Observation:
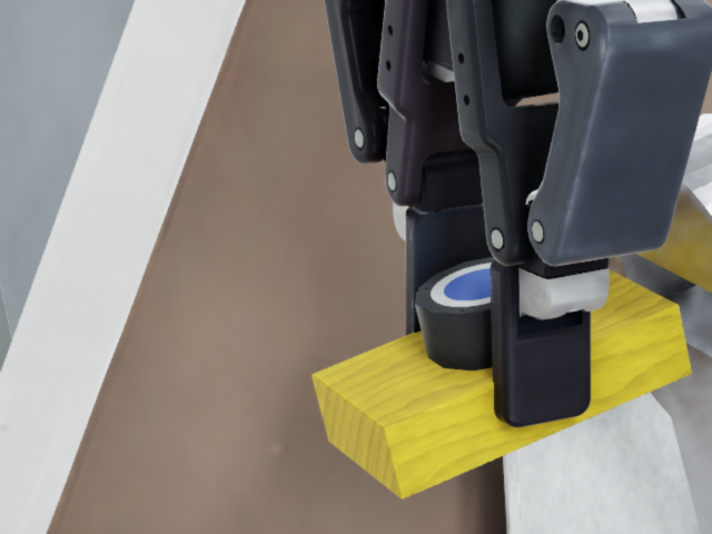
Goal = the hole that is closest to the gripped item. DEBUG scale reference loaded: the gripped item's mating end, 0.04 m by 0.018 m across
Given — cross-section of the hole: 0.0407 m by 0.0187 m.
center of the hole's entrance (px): (673, 304)
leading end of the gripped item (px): (640, 315)
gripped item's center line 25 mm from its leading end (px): (549, 353)
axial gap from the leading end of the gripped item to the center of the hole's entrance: 6.0 mm
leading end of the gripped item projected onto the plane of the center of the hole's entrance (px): (662, 305)
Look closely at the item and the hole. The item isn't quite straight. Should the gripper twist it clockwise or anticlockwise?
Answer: clockwise
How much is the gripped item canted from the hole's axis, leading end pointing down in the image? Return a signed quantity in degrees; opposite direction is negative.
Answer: 1.8
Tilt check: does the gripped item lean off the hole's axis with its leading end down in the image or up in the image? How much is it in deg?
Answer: 1.8° down
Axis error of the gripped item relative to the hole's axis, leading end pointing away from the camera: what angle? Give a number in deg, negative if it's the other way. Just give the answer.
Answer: -0.5
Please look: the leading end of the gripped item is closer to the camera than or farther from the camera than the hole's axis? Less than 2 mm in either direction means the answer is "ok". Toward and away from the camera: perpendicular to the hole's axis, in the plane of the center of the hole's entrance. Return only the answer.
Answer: farther
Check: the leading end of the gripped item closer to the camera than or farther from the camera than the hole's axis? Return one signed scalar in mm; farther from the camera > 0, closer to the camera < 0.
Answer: 5.9
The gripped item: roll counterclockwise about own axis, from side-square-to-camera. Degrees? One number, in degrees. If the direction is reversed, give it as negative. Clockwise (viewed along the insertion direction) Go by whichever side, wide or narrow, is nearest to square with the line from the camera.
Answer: -26.9
